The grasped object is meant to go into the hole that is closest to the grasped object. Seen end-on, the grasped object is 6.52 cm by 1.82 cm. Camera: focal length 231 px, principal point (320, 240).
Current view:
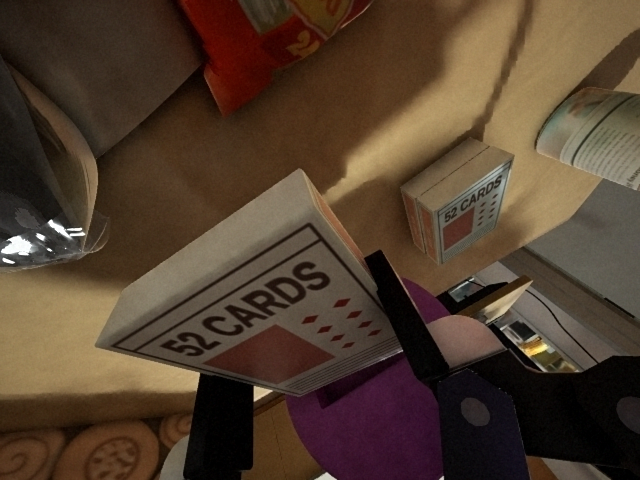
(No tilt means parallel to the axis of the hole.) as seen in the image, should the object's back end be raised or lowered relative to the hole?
it should be lowered.
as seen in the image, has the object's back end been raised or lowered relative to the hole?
it's been raised.
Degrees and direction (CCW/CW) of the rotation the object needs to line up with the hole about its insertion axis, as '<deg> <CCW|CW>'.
8 CCW
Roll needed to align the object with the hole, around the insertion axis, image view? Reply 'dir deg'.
ccw 8
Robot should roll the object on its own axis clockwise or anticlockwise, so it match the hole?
anticlockwise
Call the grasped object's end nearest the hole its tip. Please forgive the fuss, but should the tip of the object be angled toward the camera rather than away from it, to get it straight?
No
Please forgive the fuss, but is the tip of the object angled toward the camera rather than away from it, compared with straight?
Yes
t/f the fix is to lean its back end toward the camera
true
